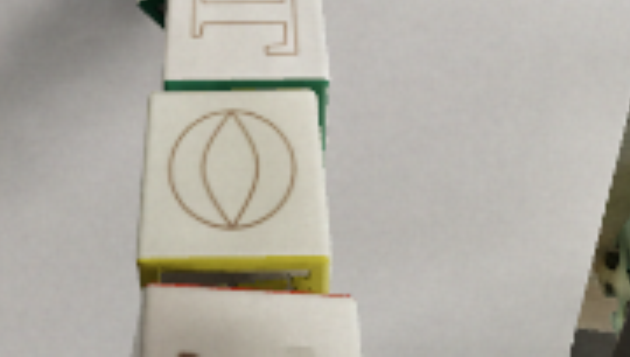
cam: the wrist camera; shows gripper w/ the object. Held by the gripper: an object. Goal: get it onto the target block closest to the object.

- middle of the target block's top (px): (235, 310)
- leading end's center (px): (237, 320)
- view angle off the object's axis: 74°
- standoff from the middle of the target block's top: 5.0 mm
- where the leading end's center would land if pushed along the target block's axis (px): (236, 286)
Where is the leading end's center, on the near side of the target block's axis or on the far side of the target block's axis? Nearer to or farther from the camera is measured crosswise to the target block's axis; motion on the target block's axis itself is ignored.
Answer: near side
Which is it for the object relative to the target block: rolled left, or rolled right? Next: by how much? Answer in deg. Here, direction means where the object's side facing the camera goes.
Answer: right, 9°
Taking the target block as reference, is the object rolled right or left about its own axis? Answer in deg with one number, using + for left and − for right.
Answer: -9
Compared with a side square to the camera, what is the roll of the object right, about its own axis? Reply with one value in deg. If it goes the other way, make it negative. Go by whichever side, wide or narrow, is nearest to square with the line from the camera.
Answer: +8
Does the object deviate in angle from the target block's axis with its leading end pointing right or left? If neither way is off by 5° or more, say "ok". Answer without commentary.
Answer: ok
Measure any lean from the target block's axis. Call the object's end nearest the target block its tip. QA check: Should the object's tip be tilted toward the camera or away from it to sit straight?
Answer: The tip should be tilted 9° away from the camera.
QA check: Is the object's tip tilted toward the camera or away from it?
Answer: The tip is tilted 9° toward the camera.
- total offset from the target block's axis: 7.4 mm
